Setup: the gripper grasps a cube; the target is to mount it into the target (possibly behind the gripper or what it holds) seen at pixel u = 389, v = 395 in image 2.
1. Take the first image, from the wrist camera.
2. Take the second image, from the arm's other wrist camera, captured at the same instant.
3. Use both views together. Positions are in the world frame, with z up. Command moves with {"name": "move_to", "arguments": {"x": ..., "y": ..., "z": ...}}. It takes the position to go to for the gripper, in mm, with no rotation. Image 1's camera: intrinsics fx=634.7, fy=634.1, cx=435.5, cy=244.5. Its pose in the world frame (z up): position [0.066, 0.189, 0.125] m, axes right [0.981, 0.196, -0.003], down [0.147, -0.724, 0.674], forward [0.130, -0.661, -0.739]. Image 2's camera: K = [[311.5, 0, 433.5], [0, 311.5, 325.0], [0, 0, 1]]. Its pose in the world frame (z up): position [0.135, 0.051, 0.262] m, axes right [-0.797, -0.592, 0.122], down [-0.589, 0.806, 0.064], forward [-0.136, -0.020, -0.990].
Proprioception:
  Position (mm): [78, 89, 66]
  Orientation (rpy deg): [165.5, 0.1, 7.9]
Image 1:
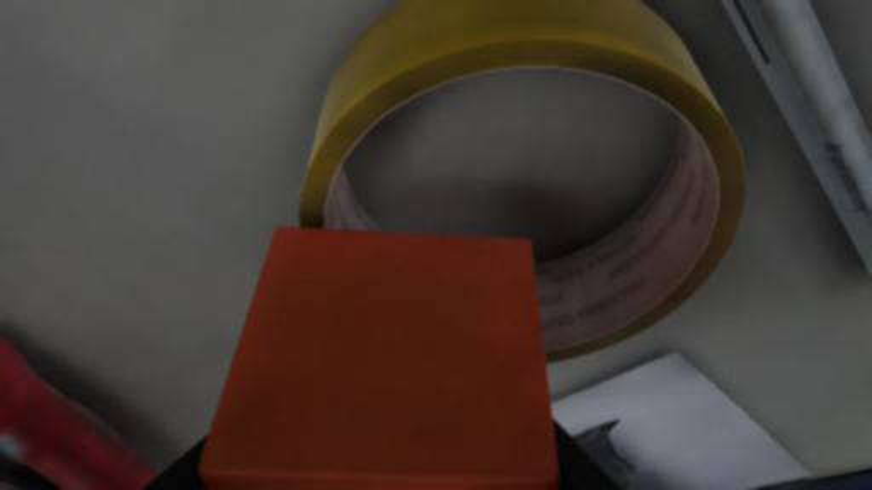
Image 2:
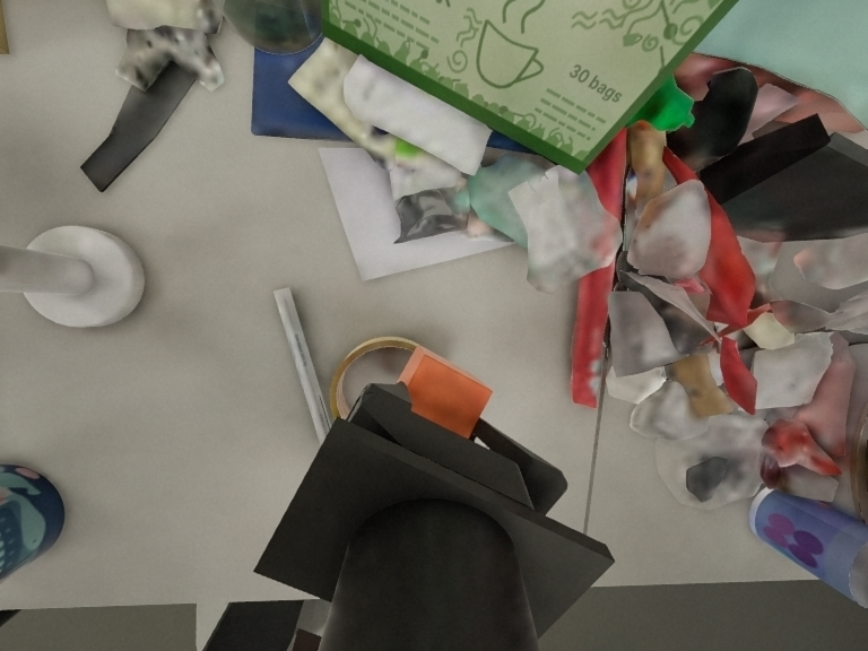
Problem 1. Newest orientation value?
[165.5, 0.1, 7.9]
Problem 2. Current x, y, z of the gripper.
[78, 89, 66]
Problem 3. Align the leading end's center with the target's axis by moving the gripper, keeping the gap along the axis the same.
{"name": "move_to", "arguments": {"x": 98, "y": 111, "z": 66}}
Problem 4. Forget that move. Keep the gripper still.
{"name": "move_to", "arguments": {"x": 78, "y": 89, "z": 66}}
